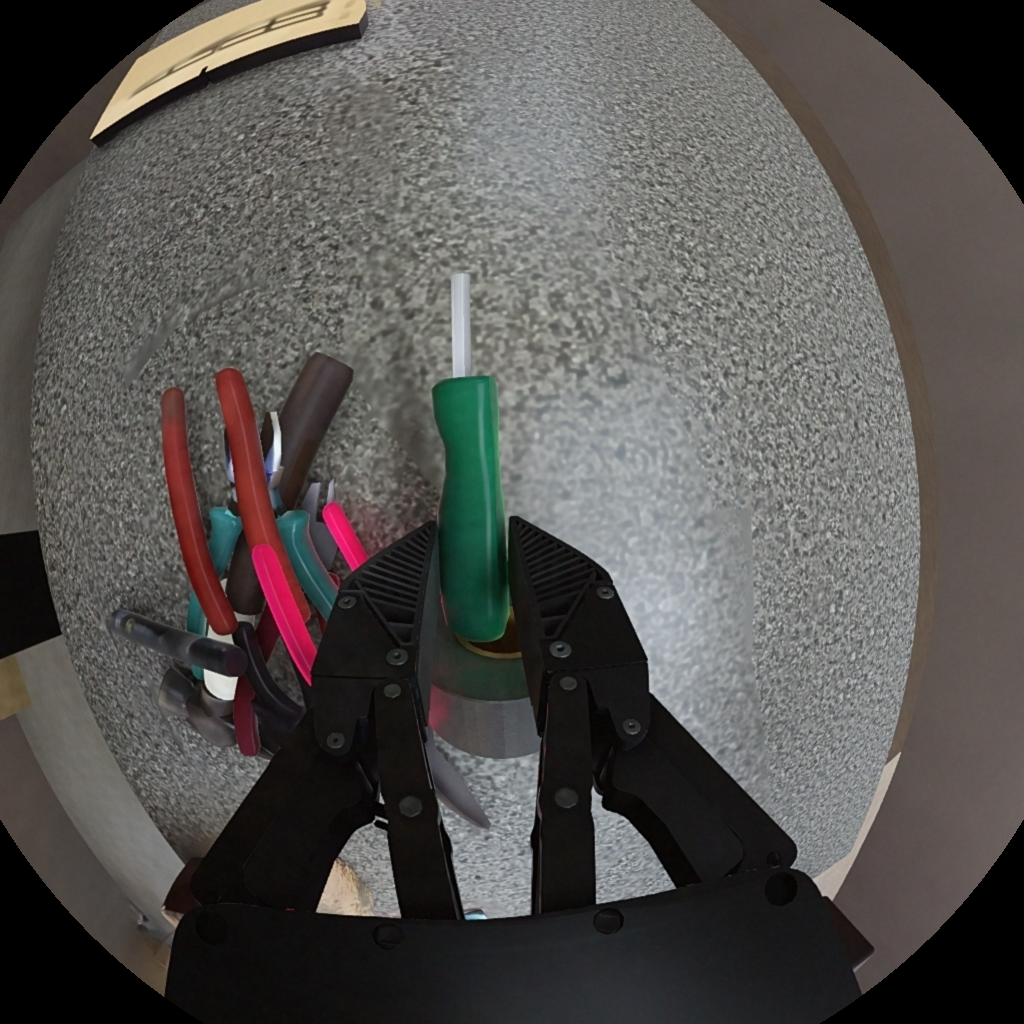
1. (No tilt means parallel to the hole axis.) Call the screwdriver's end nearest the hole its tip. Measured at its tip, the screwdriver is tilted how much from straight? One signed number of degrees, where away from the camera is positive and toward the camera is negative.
-12°
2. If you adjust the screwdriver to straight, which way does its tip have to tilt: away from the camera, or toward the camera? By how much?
Away from the camera, 12 degrees
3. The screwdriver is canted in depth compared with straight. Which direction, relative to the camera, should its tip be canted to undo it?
Away from the camera
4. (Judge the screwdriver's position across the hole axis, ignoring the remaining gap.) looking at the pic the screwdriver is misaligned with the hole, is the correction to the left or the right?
to the right
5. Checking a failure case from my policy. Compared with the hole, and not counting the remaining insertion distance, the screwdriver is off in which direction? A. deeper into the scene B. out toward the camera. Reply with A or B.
B
